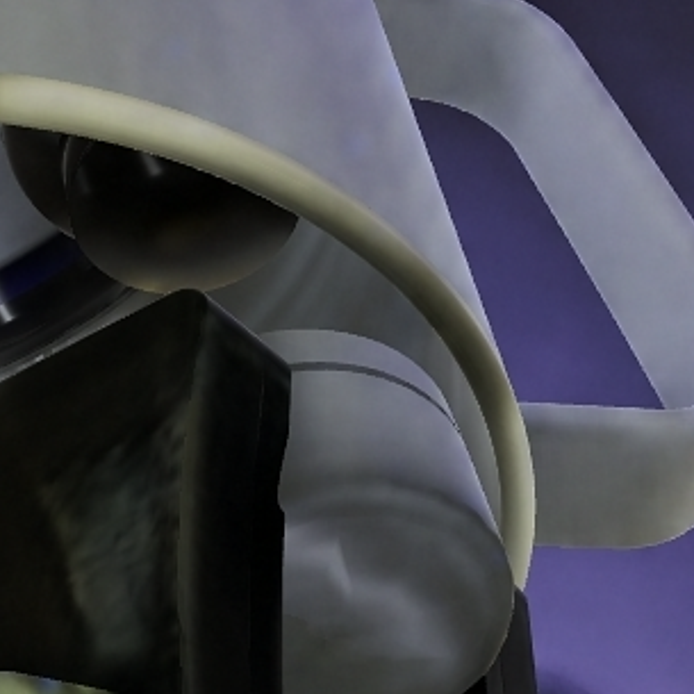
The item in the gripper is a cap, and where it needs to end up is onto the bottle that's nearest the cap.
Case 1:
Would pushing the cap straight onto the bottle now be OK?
No. Swing the cap's tail end 3° left and 3° away from the camera, pivoting on its leading end. Move the cap 2 mm left and 2 mm away from the camera. Then slide it straight on.
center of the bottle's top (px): (187,203)
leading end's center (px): (274,474)
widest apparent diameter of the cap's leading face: 375 px
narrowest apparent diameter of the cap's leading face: 272 px
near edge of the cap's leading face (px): (244,332)
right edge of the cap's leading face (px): (453,428)
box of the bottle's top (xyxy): [69, 106, 304, 294]
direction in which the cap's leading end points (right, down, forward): [-0.25, -0.61, 0.75]
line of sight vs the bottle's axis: 38°
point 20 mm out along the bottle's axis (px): (227,403)
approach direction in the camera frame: [-0.19, -0.66, 0.72]
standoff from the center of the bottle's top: 28 mm
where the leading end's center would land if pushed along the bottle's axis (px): (209,178)
